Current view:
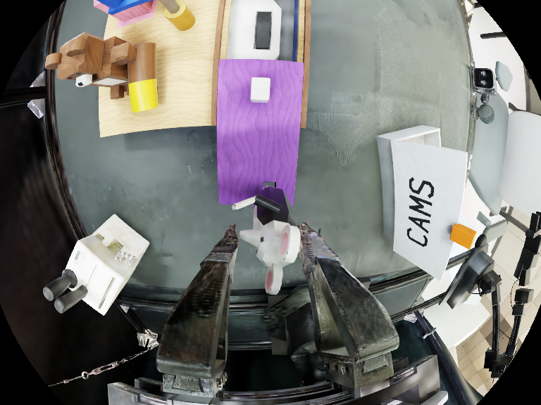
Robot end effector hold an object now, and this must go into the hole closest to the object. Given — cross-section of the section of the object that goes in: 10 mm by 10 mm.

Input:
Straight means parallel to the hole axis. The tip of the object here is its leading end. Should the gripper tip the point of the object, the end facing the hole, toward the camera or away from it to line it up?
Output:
Away from it
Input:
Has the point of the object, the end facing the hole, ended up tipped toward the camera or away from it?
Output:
Toward the camera
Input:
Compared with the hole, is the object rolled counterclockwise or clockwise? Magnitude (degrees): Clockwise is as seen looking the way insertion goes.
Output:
Clockwise, 12.2 degrees
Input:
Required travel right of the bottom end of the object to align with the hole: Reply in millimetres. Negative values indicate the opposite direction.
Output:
0.0
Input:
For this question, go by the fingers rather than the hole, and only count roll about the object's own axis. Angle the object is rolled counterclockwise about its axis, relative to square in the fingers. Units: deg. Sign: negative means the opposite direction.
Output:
-12.3
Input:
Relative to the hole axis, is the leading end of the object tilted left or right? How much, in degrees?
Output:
Right, 1.0 degrees
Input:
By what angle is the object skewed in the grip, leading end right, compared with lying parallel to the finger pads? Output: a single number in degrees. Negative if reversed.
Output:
1.4
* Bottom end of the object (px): (269, 189)
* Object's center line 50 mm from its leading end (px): (273, 220)
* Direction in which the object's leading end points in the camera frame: [-0.06, -0.47, 0.88]
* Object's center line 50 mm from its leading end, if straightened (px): (274, 216)
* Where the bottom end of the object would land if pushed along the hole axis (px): (269, 186)
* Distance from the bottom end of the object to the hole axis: 1.5 mm
